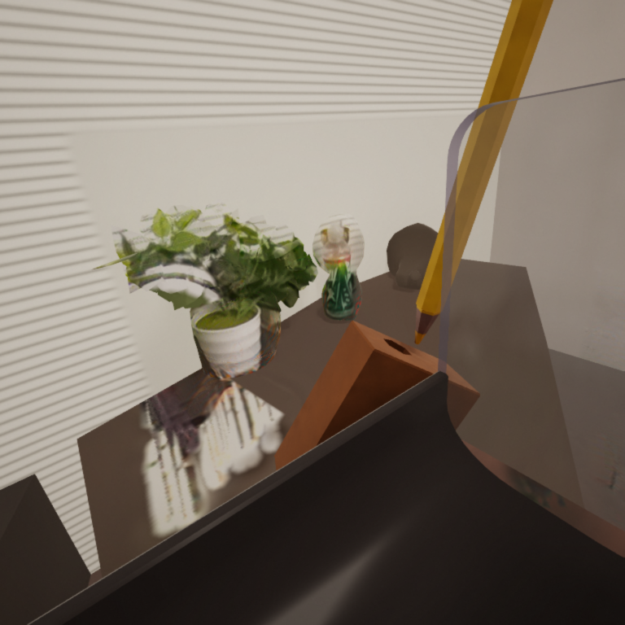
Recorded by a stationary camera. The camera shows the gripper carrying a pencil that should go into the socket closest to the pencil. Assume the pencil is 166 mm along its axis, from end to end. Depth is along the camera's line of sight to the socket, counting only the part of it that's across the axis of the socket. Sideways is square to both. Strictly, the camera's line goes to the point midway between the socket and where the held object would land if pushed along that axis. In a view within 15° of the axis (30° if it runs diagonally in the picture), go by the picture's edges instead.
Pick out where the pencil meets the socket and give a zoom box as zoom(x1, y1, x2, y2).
zoom(360, 240, 490, 370)
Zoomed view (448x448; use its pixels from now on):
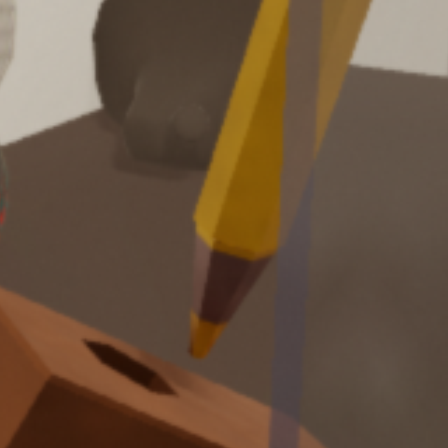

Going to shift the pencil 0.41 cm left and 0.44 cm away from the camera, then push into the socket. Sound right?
No. That move goes the wrong way. Tilt the pencil's back end 12 degrees right and 18 degrees away from the camera, pivoting on its leading end. Shift the pencil 0.41 cm left and 0.44 cm towards the camera. Then slide it straight in.

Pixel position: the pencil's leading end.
[196, 355]

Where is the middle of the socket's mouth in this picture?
[129, 367]

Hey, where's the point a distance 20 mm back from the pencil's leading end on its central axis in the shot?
[268, 142]

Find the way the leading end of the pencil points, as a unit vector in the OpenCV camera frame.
[-0.16, 0.88, 0.44]

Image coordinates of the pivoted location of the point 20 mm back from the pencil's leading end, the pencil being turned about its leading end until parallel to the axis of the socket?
[324, 153]

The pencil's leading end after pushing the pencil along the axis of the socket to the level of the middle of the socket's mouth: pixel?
[177, 385]
